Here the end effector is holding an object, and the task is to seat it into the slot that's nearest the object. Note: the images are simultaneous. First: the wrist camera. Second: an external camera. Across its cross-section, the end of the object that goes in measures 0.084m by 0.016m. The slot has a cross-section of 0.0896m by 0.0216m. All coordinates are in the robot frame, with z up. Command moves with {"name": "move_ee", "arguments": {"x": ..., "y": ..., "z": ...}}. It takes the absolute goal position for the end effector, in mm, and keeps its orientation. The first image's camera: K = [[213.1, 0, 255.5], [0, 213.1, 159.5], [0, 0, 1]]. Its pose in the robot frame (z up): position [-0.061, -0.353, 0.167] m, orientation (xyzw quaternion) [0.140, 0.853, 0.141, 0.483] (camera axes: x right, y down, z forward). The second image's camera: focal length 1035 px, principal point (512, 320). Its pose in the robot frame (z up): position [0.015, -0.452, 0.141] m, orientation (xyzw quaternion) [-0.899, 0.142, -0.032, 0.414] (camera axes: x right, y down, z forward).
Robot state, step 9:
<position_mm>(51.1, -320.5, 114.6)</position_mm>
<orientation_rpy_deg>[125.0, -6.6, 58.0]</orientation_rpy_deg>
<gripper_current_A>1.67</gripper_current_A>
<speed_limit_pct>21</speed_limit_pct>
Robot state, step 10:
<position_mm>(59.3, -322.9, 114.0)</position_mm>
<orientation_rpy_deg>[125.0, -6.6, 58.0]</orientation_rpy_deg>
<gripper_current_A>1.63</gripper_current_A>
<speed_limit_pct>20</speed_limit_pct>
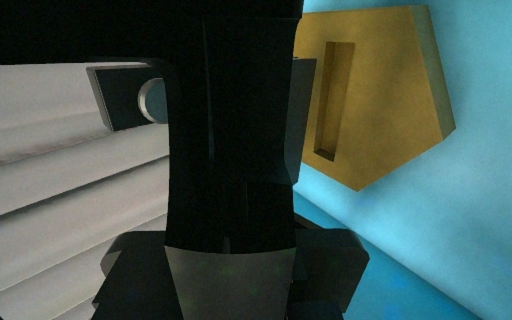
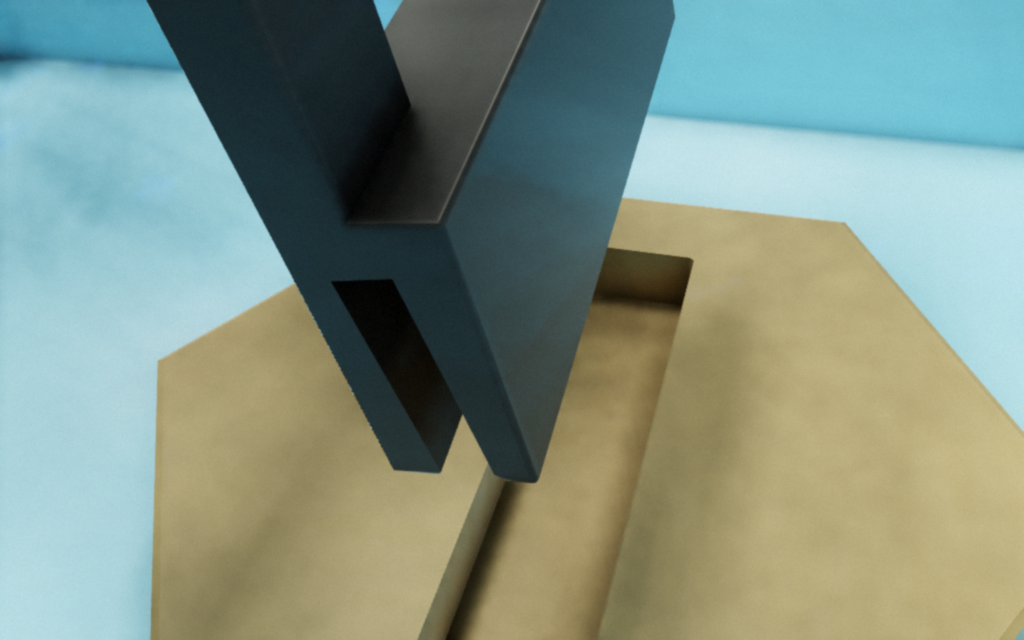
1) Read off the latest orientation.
[125.0, -6.6, 58.0]
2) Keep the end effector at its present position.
{"name": "move_ee", "arguments": {"x": 59.3, "y": -322.9, "z": 114.0}}
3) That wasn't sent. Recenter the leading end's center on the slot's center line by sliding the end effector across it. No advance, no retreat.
{"name": "move_ee", "arguments": {"x": 59.7, "y": -325.1, "z": 114.0}}
